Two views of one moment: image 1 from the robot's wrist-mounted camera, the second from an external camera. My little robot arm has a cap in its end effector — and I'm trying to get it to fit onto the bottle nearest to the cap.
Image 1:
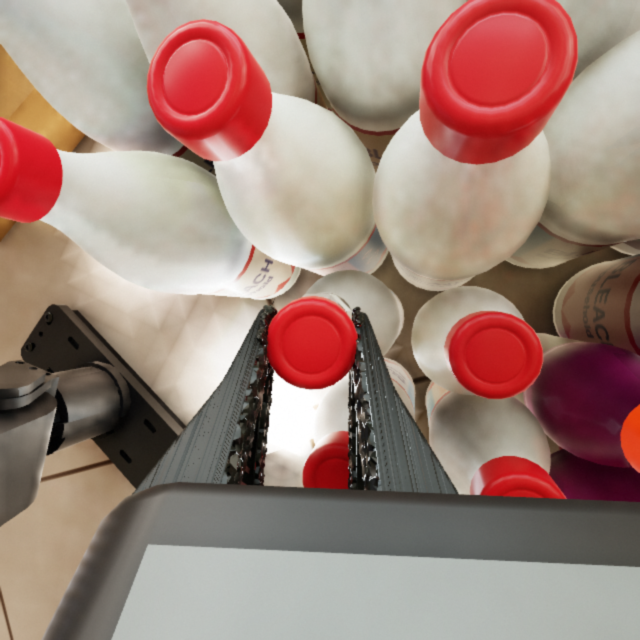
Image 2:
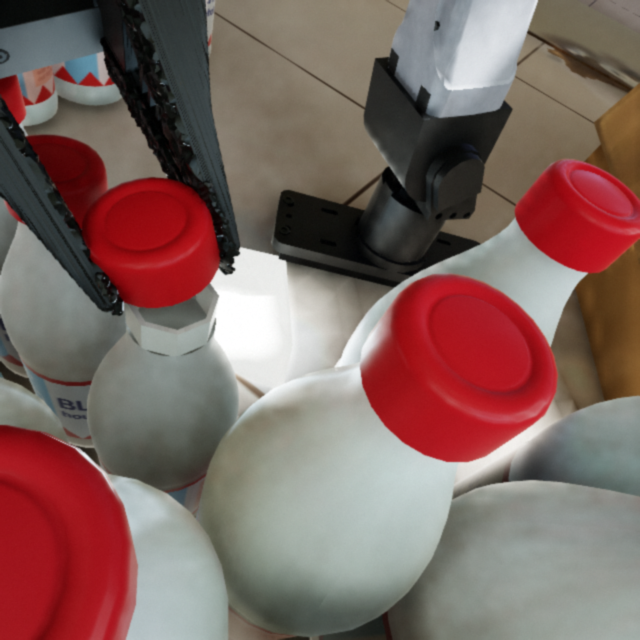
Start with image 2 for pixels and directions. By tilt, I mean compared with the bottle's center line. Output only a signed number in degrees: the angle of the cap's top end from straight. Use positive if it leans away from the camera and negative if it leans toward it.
-4

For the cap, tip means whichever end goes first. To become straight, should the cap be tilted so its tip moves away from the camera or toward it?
It should be tilted so its tip moves toward the camera.

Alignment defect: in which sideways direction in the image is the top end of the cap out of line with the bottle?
Left

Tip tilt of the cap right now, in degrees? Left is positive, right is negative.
-14°

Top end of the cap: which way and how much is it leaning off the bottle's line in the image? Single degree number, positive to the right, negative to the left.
-14°

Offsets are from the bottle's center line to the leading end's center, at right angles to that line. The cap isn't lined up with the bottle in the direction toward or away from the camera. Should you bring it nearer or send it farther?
Nearer

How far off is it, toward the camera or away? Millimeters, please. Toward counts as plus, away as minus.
-4 mm

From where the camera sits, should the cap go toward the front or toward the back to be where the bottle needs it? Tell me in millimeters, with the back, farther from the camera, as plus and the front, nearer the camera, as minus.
-4 mm

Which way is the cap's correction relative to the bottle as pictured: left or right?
Right

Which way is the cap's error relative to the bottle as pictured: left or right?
Left
